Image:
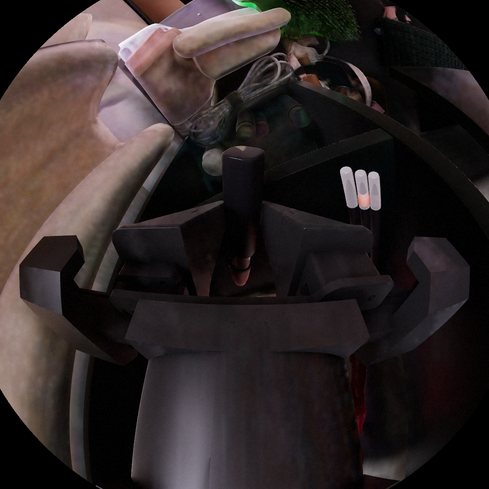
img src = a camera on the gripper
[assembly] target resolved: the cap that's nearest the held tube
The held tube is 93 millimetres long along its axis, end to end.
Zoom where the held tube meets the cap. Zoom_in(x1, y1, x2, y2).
zoom_in(190, 190, 290, 290)
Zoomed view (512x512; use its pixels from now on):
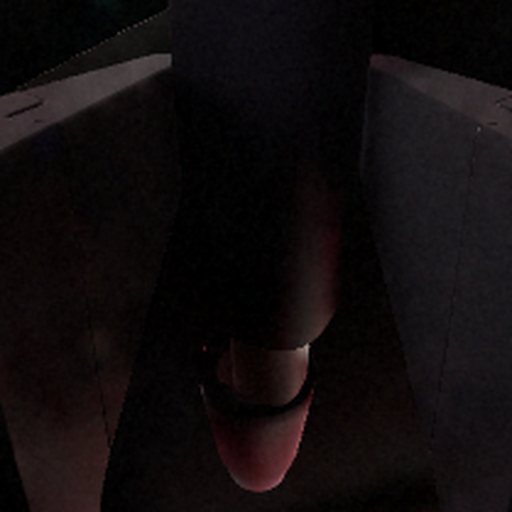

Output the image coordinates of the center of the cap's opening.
(257, 368)

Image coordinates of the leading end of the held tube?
(270, 379)

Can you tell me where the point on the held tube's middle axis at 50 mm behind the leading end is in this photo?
(270, 131)

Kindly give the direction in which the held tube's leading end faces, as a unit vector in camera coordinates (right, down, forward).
[-0.01, 0.68, 0.73]

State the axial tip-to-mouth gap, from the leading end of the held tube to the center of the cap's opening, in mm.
1.3 mm

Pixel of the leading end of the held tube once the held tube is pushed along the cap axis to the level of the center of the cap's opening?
(269, 384)

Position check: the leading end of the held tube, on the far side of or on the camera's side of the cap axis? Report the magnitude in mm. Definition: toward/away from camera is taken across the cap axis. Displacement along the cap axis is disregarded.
Camera's side, 3.1 mm

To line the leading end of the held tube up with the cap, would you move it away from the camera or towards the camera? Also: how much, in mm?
Away, 3.1 mm

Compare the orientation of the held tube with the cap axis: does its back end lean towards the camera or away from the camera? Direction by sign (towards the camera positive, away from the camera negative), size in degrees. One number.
-4.6
